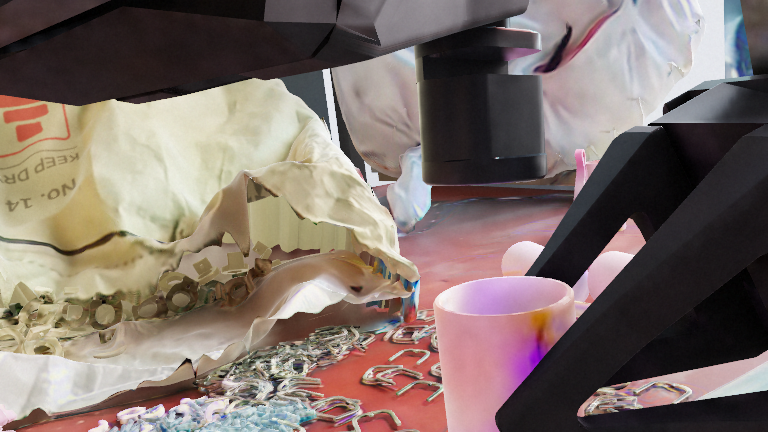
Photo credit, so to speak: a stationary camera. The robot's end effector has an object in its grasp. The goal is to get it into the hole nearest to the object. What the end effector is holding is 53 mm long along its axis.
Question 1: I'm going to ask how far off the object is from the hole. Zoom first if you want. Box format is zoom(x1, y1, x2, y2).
zoom(320, 0, 750, 430)
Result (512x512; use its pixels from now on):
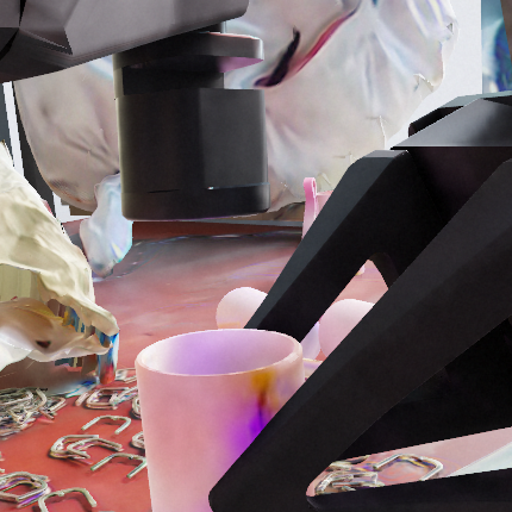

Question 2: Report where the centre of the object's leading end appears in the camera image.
[195, 215]

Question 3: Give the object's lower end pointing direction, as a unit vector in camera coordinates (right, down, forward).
[0.07, 0.99, 0.10]

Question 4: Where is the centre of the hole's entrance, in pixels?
[216, 350]

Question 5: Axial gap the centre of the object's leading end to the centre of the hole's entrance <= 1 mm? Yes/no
no

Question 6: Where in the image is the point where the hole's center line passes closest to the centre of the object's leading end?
[203, 215]

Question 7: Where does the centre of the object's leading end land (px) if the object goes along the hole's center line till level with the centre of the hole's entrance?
[209, 348]

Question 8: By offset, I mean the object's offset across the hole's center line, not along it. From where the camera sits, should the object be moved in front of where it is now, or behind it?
in front

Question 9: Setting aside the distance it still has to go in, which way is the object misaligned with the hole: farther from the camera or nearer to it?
Farther

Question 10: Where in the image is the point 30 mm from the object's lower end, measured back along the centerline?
[186, 51]

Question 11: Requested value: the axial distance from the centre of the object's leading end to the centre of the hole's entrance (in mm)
25.7 mm

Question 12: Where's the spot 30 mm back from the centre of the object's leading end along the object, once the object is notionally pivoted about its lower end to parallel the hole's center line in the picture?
[178, 50]

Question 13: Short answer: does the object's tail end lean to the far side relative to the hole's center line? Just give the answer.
yes

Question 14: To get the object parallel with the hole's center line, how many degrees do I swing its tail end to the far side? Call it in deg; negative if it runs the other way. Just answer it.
-3.5

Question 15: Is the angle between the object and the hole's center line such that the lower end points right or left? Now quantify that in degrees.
left, 2.8°

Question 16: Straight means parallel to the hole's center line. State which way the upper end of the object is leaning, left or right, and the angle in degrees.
Right, 2.8 degrees

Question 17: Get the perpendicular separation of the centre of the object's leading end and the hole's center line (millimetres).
2.2 mm
